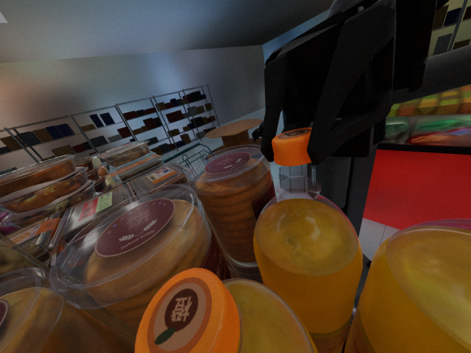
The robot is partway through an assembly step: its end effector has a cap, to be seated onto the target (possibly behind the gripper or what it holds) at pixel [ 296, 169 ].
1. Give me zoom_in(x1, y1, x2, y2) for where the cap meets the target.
zoom_in(230, 100, 330, 200)
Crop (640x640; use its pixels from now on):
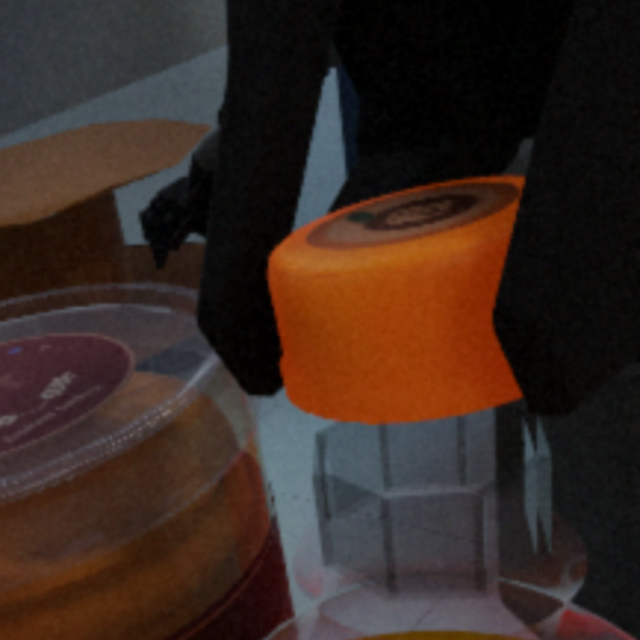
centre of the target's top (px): (424, 444)
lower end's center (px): (429, 360)
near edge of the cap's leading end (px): (433, 419)
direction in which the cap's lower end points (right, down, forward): [0.29, 0.87, 0.39]
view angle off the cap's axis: 69 degrees
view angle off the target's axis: 61 degrees

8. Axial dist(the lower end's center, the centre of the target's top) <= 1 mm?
no
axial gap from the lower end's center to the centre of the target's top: 9 mm
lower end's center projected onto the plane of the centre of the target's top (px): (434, 434)

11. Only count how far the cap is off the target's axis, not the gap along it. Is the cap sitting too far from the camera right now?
Yes

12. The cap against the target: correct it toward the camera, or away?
toward the camera

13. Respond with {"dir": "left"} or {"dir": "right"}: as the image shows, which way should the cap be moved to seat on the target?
{"dir": "left"}

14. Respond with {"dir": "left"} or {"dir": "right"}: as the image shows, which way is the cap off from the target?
{"dir": "right"}

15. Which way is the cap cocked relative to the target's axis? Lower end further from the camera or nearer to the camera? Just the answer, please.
nearer

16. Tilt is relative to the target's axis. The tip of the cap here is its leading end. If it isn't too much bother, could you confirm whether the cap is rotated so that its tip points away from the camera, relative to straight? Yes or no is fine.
No

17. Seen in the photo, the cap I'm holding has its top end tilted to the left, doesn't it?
Yes

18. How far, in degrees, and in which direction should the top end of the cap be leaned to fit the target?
4° to the right
